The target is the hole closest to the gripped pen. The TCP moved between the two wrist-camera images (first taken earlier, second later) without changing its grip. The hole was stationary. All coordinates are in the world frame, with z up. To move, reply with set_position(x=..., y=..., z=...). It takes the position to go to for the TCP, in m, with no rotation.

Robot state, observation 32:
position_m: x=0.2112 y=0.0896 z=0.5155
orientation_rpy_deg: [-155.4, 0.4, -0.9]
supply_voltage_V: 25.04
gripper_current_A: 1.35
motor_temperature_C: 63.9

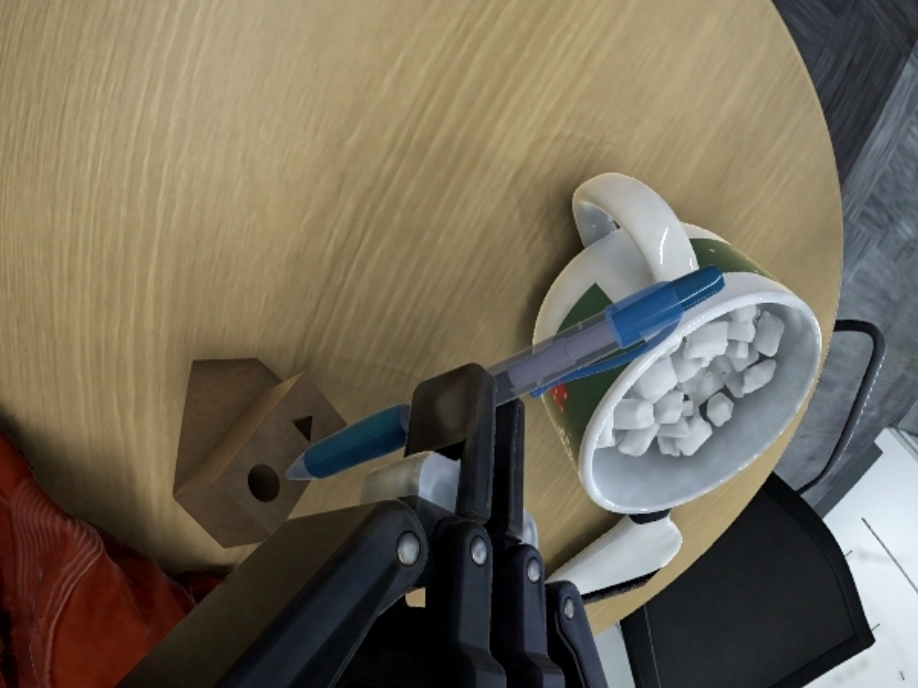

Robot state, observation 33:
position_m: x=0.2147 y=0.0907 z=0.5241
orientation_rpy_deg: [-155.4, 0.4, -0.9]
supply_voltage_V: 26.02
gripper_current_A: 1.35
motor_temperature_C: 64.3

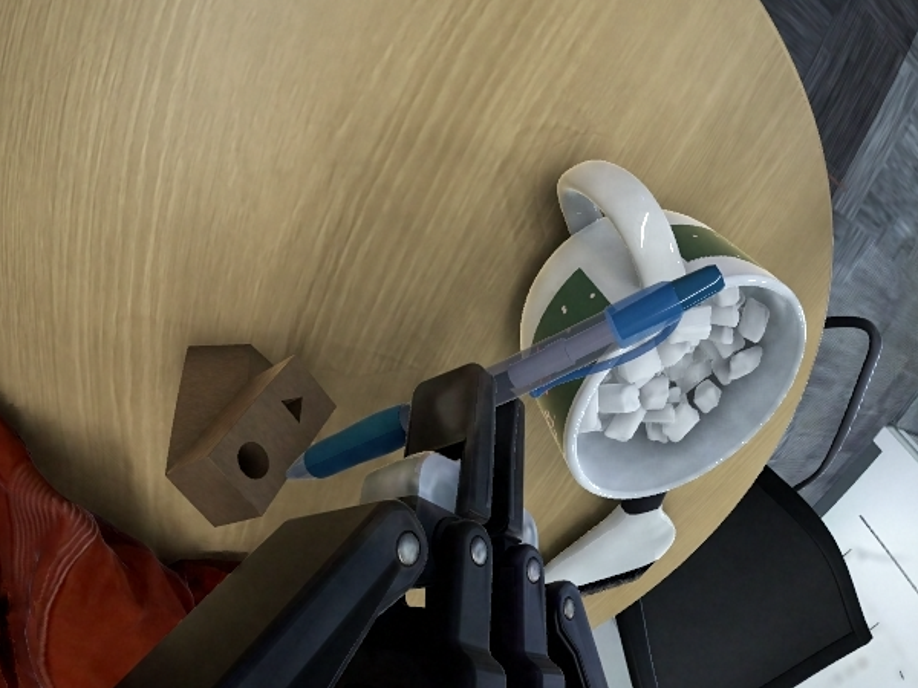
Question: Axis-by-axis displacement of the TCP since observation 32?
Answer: x=0.0035 y=0.0011 z=0.0086

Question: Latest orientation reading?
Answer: [-155.4, 0.4, -0.9]

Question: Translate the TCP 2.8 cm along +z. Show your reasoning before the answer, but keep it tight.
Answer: Now at x=0.2147 y=0.0907 z=0.5241
Move by x=0.0000 y=0.0000 z=0.0280
x: 0.2147 + 0.0000 = 0.2147
y: 0.0907 + 0.0000 = 0.0907
z: 0.5241 + 0.0280 = 0.5521
So: set_position(x=0.2147, y=0.0907, z=0.5521)
